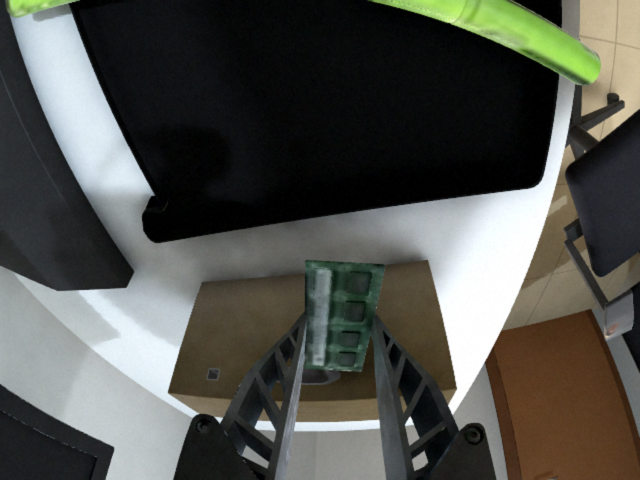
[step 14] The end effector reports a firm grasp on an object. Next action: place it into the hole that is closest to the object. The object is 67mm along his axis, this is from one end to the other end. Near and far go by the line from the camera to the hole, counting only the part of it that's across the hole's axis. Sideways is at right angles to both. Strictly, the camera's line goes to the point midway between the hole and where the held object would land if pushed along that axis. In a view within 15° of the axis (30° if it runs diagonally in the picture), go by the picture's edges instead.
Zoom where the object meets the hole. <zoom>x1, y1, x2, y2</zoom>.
<zoom>230, 250, 450, 470</zoom>
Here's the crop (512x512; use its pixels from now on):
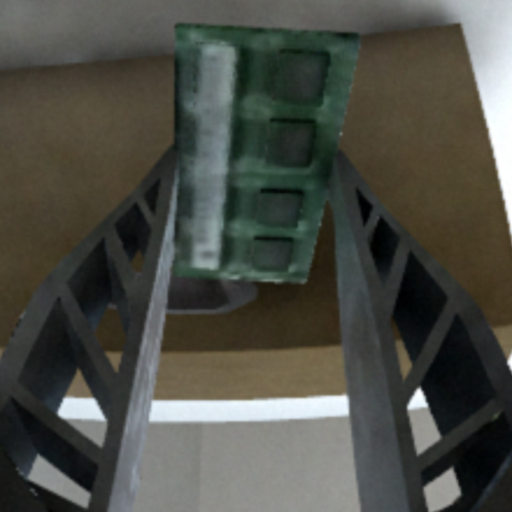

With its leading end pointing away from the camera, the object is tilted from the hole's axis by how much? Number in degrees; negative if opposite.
-3

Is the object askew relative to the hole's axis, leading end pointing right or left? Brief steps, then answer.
Leading end at (239, 278)
50 mm back along its center line: (260, 111)
If it were straight, that would be at (189, 154)
The difference has a component of 85.0 px right
At about 6.16 px/mm, that's 85.0 / 6.16 = 13.8 mm
Its rear end leans asin(13.8 / 50) = 16° that way, so its leading end points left
Final answer: Left

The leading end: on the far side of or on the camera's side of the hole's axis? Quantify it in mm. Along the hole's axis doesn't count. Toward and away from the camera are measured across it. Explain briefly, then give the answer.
Leading end at (239, 278), hole at (168, 292)
Gap along the axis ≈ 14.3 mm
Pushed straight in, it lands at (249, 302)
Its miss has a component of 44.7 px towards the camera
Scale that way ≈ 3.83 px/mm
Offset = 44.7 / 3.83 = 11.7 mm
Final answer: Camera's side, 11.7 mm

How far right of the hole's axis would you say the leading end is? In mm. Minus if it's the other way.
15.4

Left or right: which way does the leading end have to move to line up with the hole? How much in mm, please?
Left, 15.4 mm

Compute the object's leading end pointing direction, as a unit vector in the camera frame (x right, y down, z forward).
[-0.04, 0.84, 0.54]

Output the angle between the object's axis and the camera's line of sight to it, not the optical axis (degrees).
34 degrees

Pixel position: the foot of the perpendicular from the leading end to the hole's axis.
(153, 268)
